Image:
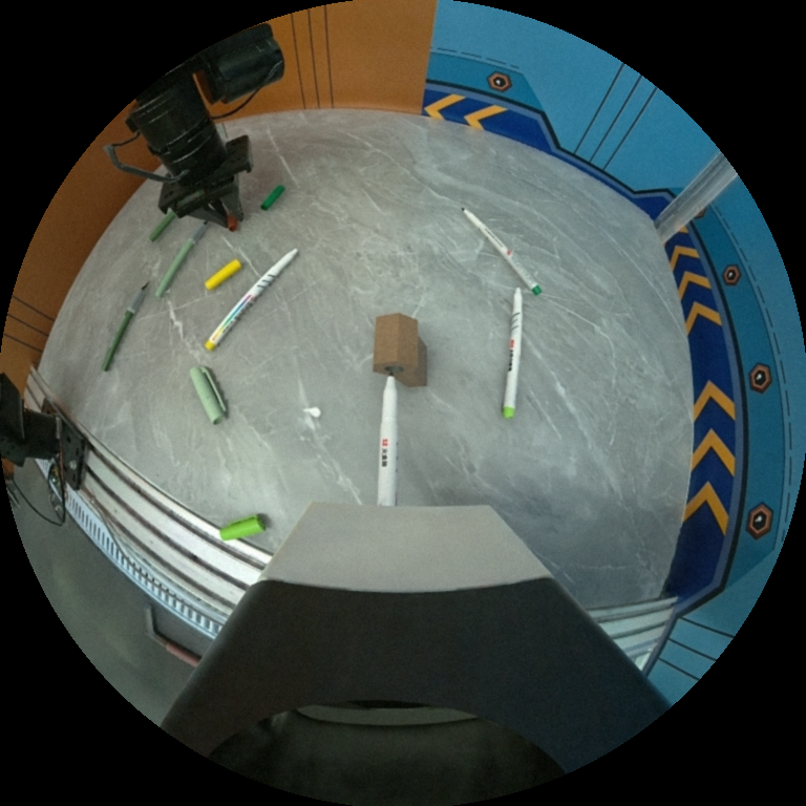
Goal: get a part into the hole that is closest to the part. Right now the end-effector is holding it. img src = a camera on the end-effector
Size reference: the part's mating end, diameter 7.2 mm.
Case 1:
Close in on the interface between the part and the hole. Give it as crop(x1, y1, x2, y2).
crop(350, 310, 460, 420)
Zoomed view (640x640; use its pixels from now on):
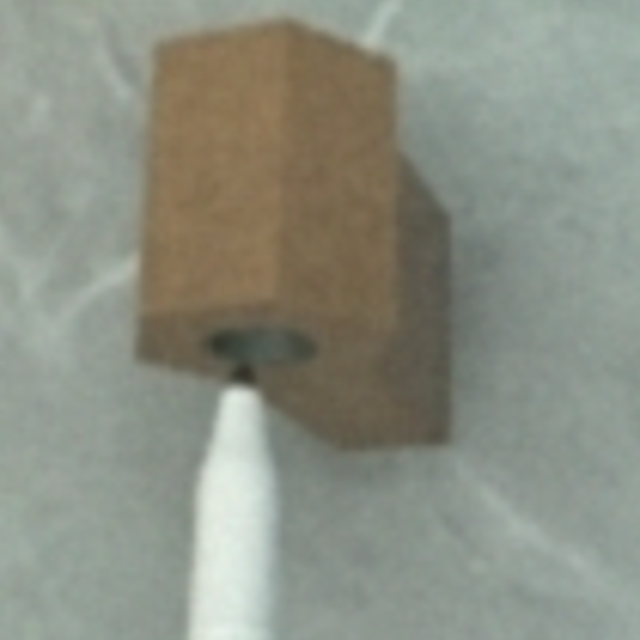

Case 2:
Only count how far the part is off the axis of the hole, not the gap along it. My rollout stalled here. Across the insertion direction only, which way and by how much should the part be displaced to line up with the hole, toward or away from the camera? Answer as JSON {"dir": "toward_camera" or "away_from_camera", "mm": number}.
{"dir": "away_from_camera", "mm": 8.3}

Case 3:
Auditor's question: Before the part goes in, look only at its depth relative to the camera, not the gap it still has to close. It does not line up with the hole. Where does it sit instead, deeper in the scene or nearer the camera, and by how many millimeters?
Nearer the camera, 8.3 mm

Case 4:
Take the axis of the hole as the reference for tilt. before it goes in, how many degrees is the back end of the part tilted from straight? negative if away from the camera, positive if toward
+11°

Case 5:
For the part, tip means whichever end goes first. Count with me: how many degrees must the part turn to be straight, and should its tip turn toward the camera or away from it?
11 degrees, toward the camera.

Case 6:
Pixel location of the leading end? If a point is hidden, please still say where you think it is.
[242, 363]

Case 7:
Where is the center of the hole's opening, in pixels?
[259, 346]

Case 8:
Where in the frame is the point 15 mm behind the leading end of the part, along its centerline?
[237, 494]

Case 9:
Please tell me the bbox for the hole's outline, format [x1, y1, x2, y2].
[208, 329, 310, 362]

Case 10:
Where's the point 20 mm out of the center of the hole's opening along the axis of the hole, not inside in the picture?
[253, 524]

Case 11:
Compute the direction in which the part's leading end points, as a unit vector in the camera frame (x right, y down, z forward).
[0.02, -0.92, 0.38]

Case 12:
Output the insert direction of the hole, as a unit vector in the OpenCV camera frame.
[0.02, -0.98, 0.20]

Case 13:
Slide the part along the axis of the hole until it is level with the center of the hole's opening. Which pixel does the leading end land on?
[244, 320]

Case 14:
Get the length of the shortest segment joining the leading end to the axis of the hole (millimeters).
8.5
